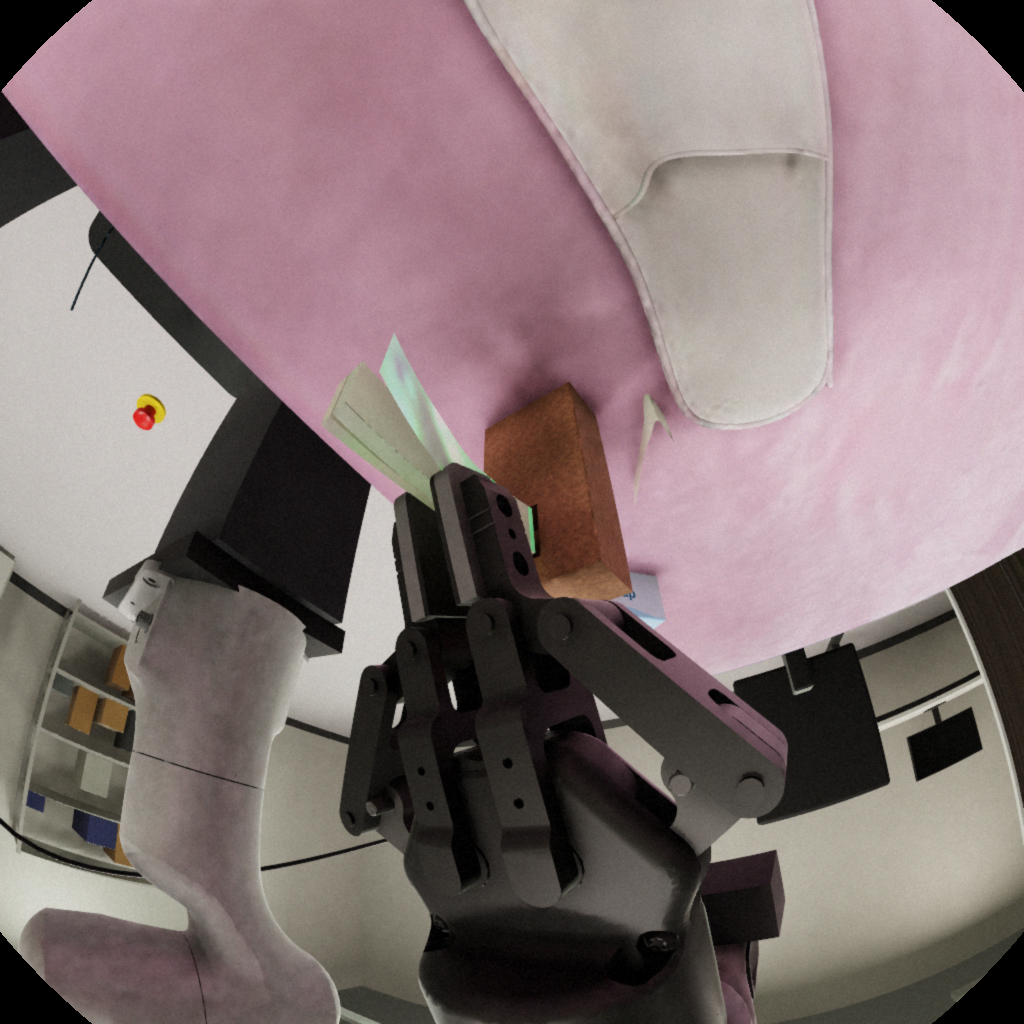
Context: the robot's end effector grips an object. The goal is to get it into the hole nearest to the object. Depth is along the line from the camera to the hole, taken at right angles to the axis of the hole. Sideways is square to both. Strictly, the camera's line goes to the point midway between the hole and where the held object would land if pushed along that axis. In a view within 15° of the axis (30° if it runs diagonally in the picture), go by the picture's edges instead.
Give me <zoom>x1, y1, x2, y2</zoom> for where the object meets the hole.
<zoom>330, 420, 550, 640</zoom>
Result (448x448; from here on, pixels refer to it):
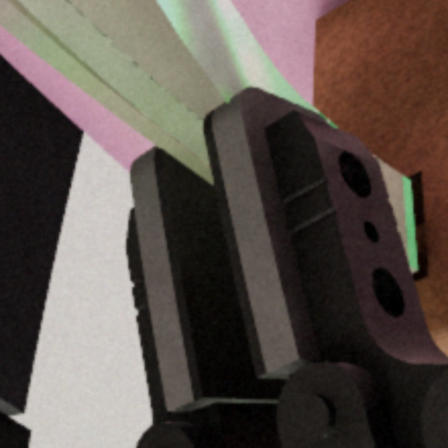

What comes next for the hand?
Shift the object 2.8 mm away from the camera. Then guide it straight in.

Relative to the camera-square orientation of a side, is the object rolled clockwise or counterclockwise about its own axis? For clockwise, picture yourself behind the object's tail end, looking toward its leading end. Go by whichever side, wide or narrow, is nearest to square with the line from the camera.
Clockwise

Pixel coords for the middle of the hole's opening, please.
[392, 235]

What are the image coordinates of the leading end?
[391, 235]

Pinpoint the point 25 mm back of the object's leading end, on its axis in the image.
[292, 155]

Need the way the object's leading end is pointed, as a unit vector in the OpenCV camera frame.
[0.60, 0.51, 0.62]

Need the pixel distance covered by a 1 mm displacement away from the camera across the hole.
3.9

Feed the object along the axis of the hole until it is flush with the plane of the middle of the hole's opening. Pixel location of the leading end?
[400, 243]

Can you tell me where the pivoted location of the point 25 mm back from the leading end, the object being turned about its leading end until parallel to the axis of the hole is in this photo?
[294, 156]
